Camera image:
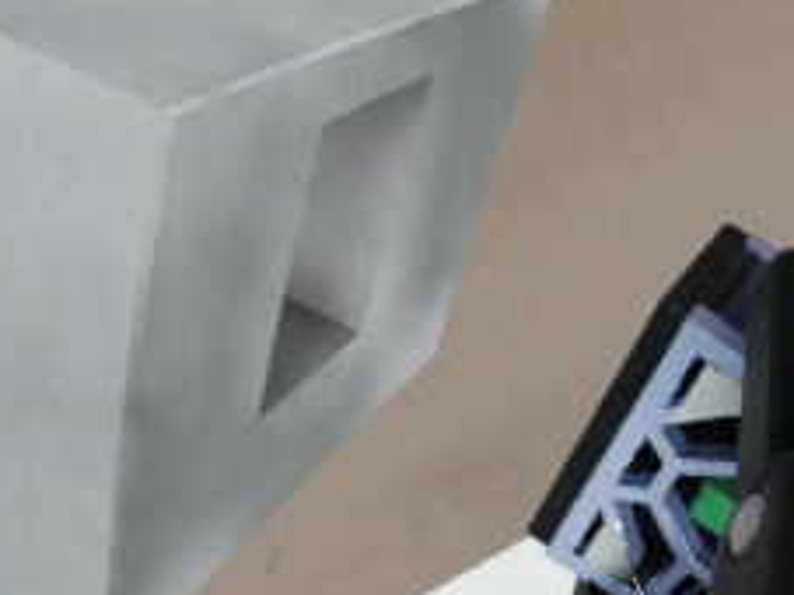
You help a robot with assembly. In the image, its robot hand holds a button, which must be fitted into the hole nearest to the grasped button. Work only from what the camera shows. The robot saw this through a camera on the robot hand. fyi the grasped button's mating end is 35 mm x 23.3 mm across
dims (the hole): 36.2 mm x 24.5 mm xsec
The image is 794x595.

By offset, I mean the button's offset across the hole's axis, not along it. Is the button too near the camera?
No
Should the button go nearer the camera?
Yes
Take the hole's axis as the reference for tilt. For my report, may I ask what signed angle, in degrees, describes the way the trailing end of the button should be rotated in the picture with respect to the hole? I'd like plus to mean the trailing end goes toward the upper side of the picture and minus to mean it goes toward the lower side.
+7.3°
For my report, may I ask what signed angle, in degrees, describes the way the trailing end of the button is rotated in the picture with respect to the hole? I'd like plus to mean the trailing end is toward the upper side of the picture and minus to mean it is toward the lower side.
-7.3°
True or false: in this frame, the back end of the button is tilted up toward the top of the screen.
False
